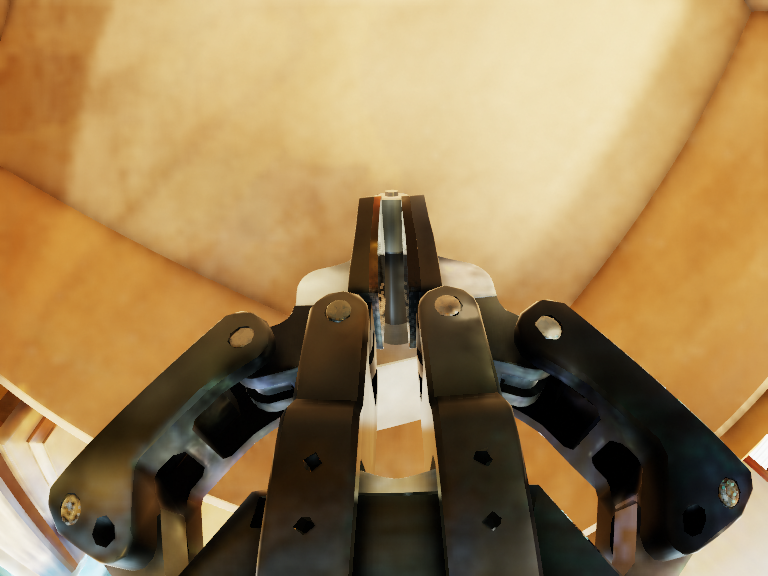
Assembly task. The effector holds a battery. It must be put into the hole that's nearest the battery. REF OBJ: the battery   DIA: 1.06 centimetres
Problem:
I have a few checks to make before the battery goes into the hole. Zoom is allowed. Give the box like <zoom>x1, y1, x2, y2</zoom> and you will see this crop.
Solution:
<zoom>300, 190, 490, 380</zoom>
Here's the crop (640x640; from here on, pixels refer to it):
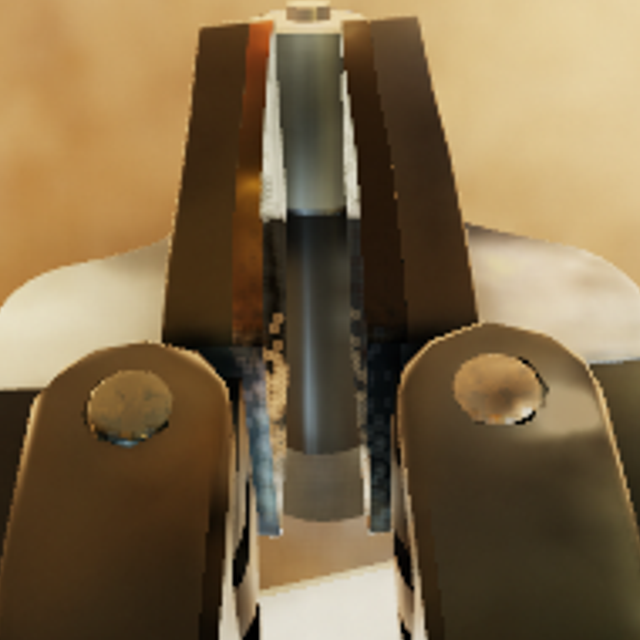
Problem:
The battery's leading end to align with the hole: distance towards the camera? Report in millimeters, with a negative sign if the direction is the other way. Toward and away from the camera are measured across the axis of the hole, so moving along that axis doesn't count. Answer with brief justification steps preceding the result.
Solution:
Leading end at (322, 432), hole at (328, 478)
Gap along the axis ≈ 7.7 mm
Pushed straight in, it lands at (325, 493)
Its miss has a component of 15.0 px nearer to the camera
Scale that way ≈ 5.59 px/mm
Offset = 15.0 / 5.59 = 2.7 mm
Final answer: -2.7
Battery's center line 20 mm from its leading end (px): (317, 254)
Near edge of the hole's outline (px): (330, 522)
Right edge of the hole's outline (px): (401, 475)
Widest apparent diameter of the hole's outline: 144 px
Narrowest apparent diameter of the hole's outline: 83 px
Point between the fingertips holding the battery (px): (312, 113)
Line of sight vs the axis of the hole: 54 degrees
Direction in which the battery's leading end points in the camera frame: [0.04, 0.87, 0.48]
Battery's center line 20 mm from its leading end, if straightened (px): (315, 254)
